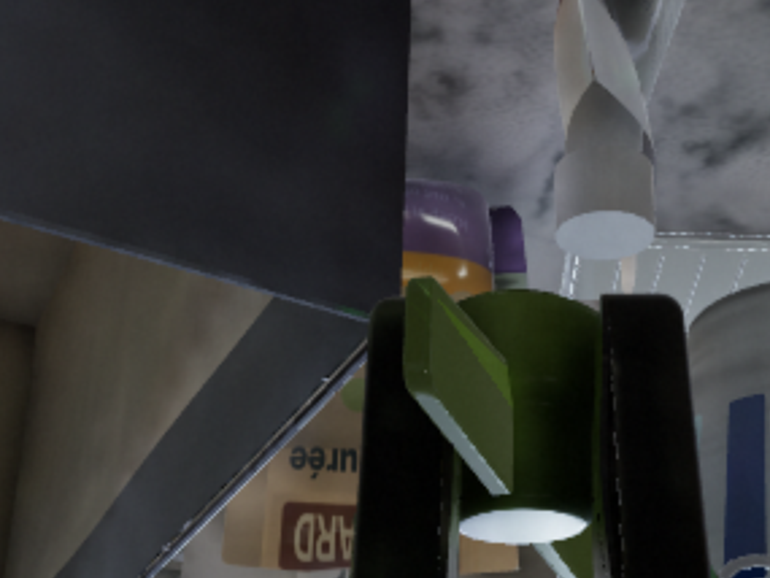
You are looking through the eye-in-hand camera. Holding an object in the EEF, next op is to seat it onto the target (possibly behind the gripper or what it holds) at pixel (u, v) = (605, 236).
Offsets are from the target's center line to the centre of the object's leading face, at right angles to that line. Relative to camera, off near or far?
Near
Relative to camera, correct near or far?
Far
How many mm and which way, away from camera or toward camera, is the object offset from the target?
3.9 mm toward the camera.
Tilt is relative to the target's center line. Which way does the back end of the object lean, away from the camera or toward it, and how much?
Away from the camera, 2 degrees.
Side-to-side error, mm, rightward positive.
-8.6 mm
